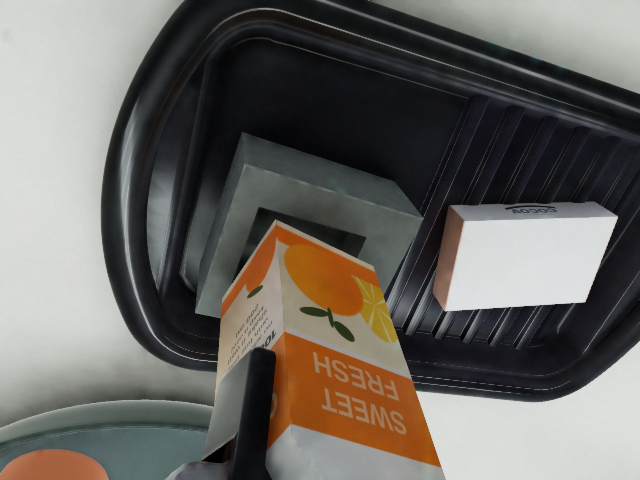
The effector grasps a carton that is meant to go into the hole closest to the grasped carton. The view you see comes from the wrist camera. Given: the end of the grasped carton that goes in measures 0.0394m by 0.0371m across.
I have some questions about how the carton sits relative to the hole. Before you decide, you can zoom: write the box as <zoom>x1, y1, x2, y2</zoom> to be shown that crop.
<zoom>110, 90, 500, 480</zoom>
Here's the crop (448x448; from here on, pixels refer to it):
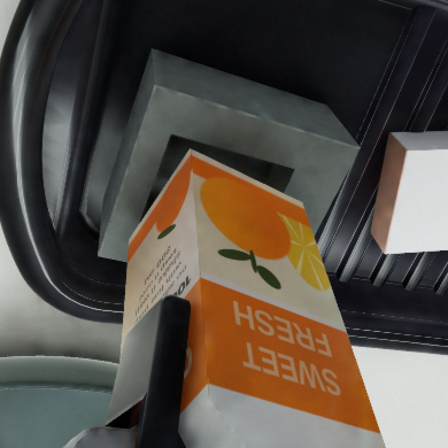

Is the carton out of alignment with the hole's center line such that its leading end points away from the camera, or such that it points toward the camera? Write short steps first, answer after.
If it were straight, the carton would be seen about 35° from end-on
It's seen about 39° from end-on
Its back end leans 39 - 35 = 4° away from the camera, so its leading end points toward the camera
So: Toward

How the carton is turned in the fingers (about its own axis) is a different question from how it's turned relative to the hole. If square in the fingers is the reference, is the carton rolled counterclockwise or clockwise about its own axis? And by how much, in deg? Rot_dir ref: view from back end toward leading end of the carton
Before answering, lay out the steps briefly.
Across its leading end, its midline runs from [157, 196] to [268, 243]
Square in the fingers, that would run from [157, 196] to [269, 243]
So it's rolled about 1° clockwise
So: 1° clockwise

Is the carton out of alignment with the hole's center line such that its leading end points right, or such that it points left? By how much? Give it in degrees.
3° right

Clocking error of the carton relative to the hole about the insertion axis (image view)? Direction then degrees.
CW 11 deg

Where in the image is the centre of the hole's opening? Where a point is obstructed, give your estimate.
[213, 204]

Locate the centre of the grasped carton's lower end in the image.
[215, 220]

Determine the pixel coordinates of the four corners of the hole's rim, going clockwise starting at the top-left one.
[171, 134], [295, 169], [250, 264], [133, 239]

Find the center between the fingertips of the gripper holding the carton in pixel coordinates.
[243, 337]

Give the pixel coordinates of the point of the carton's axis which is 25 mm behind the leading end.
[223, 280]

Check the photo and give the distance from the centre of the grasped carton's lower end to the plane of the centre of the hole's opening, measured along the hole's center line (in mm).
8.3

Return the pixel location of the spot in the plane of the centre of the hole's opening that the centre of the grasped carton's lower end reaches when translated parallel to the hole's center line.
[212, 206]

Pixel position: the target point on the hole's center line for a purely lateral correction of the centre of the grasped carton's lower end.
[217, 219]
